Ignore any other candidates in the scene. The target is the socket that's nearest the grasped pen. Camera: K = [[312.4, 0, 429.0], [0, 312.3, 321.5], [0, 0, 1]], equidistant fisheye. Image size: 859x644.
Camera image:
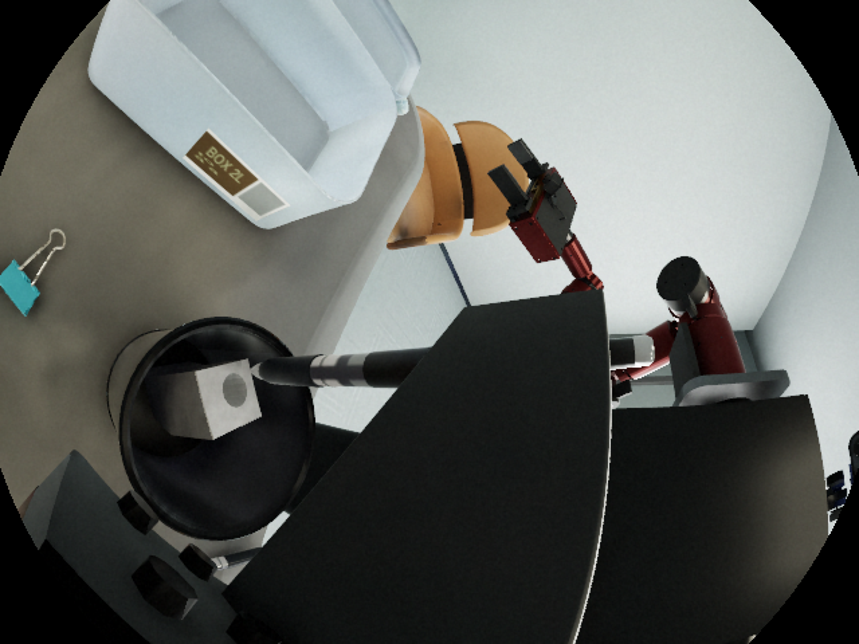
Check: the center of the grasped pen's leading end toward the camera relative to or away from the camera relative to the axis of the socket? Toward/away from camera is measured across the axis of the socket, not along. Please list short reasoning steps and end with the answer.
Leading end at (252, 370), socket at (235, 390)
Gap along the axis ≈ 10.3 mm
Pushed straight in, it lands at (238, 372)
Its miss has a component of 5.3 px away from the camera
Scale that way ≈ 1.5 px/mm
Offset = 5.3 / 1.5 = 3.5 mm
=> Away
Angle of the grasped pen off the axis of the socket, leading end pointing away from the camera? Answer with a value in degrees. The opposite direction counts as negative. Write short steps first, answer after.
If it were straight, the grasped pen would be seen about 45° from end-on
It's seen about 26° from end-on
Its tail end leans 45 - 26 = 19° toward the camera, so its leading end points away from the camera
=> 19
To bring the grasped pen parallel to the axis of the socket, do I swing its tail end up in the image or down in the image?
Up
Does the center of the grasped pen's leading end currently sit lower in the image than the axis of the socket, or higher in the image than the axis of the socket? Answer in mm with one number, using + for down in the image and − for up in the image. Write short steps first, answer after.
Leading end at (252, 370), socket at (235, 390)
Gap along the axis ≈ 10.3 mm
Pushed straight in, it lands at (238, 372)
Its miss has a component of 17.2 px up in the image
Scale that way ≈ 2.16 px/mm
Offset = 17.2 / 2.16 = 8.0 mm
=> -8.0
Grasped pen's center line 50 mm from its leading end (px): (317, 370)
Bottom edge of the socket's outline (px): (237, 407)
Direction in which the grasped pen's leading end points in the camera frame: [-0.85, 0.12, 0.52]
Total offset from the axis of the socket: 8.7 mm
